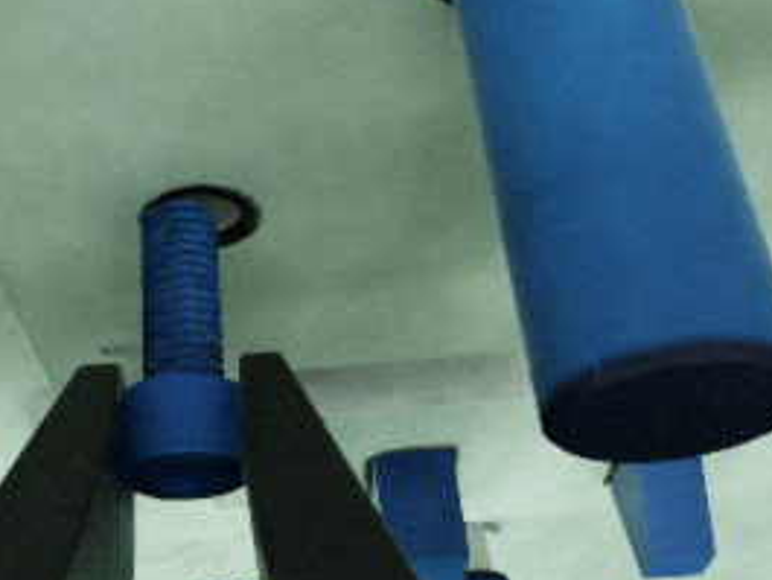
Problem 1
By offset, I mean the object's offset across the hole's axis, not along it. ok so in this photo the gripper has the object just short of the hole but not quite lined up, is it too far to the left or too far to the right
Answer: too far to the left
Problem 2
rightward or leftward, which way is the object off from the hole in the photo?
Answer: leftward
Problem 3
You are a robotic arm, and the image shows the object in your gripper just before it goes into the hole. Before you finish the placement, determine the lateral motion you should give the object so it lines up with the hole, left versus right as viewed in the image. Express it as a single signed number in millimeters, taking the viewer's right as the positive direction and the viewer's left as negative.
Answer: +2.3 mm
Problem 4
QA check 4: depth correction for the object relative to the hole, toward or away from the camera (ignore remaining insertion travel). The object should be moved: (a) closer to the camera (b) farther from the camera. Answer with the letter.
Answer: b
